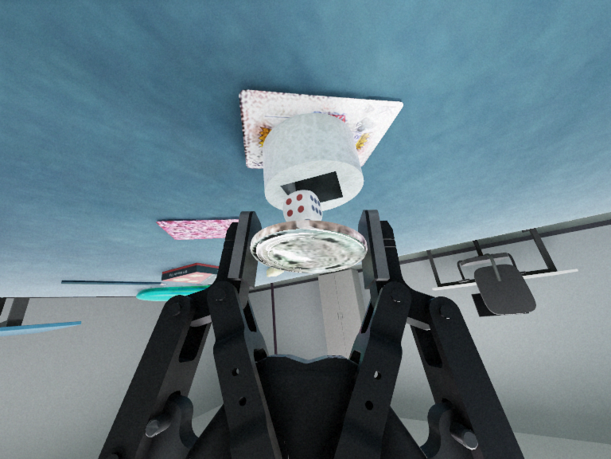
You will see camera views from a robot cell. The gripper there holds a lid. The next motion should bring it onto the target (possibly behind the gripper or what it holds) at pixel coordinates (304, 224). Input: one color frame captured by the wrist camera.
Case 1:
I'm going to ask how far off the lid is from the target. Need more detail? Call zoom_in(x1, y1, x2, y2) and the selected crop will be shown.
zoom_in(240, 150, 440, 350)
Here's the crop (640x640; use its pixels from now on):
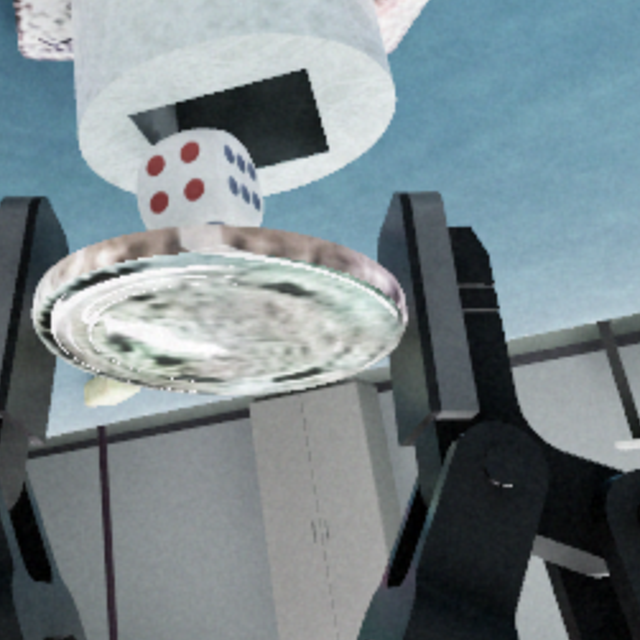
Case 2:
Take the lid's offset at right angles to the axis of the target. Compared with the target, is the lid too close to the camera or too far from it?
Too close
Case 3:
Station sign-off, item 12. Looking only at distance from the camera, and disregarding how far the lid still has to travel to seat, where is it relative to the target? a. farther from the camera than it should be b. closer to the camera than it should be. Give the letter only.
b
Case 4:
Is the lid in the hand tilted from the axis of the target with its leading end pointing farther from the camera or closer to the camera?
farther
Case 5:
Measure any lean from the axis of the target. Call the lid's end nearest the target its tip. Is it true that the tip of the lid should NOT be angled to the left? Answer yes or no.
no
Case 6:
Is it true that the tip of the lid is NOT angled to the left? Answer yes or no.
yes
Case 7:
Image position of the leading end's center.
[219, 318]
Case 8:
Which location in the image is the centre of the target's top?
[206, 237]
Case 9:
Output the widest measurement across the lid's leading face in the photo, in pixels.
370 px
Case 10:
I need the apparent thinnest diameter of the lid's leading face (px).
152 px
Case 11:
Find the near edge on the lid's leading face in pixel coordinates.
[212, 225]
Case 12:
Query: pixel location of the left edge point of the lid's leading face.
[41, 320]
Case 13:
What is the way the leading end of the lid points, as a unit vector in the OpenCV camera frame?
[0.02, -0.88, 0.48]
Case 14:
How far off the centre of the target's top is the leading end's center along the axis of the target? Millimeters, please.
16 mm
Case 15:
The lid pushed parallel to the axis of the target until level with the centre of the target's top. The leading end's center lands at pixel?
[208, 232]
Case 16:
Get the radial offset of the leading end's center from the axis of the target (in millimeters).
3 mm
